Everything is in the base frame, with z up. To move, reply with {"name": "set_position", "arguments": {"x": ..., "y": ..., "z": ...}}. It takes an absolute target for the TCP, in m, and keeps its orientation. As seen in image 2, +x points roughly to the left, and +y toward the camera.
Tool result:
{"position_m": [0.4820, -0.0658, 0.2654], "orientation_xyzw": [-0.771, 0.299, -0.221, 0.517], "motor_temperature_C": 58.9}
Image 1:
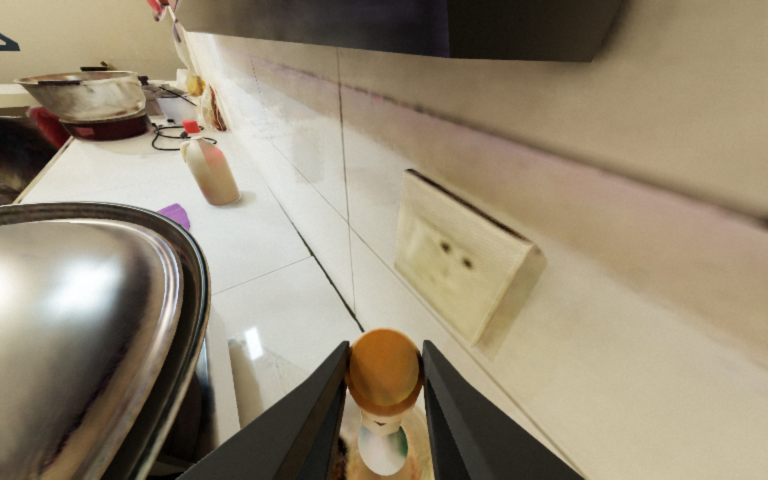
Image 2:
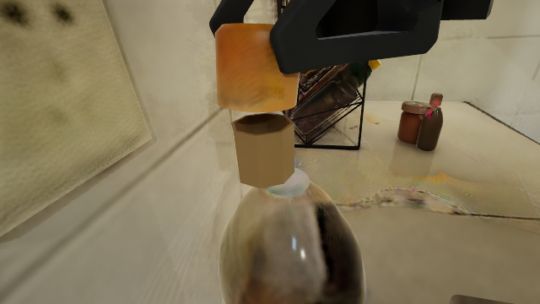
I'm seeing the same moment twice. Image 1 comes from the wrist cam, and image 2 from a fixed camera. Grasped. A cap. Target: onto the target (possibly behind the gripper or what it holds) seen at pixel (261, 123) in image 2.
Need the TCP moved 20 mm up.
{"name": "set_position", "arguments": {"x": 0.4820, "y": -0.0658, "z": 0.2854}}

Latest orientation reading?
[-0.771, 0.299, -0.221, 0.517]
